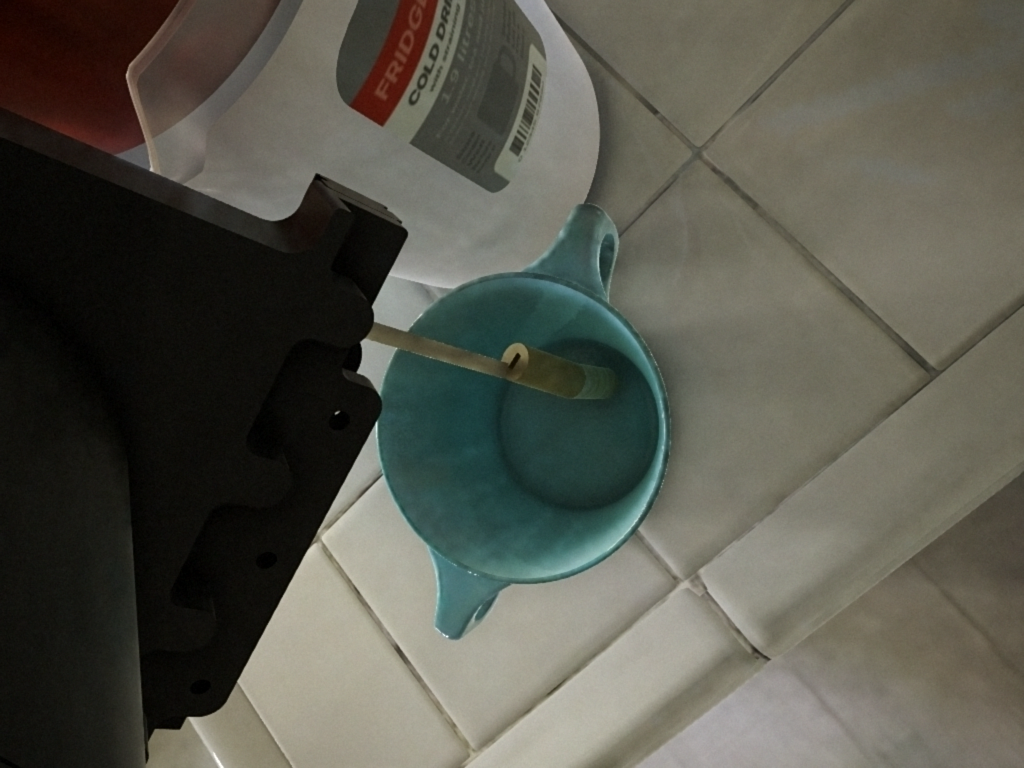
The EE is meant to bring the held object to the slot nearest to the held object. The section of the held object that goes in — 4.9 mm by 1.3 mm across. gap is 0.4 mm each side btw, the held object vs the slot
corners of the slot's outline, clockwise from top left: (517, 351), (521, 355), (511, 371), (507, 367)
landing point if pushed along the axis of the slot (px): (505, 370)
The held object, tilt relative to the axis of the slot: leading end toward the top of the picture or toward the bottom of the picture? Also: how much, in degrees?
1 degree up
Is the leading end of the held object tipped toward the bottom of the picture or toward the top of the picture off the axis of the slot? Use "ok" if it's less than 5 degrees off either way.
ok
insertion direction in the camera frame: [0.69, 0.21, 0.69]
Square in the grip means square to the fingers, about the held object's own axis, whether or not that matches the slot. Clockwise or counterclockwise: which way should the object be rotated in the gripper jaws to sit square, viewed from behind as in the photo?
Clockwise
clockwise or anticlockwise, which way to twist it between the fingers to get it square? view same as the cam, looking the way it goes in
clockwise
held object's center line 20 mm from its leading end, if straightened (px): (456, 355)
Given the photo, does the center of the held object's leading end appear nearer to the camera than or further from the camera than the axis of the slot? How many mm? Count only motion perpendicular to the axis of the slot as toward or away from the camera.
3 mm further
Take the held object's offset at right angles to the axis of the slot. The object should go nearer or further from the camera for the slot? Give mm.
Nearer, 3 mm.
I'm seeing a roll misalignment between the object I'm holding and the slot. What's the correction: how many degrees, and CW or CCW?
22° CW
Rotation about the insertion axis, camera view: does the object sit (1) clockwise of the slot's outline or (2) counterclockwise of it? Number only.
2
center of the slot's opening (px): (514, 361)
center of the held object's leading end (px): (504, 370)
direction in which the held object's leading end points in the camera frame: [0.67, 0.19, 0.72]
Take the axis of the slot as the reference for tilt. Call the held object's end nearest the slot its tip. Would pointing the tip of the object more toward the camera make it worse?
No
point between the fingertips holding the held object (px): (180, 275)
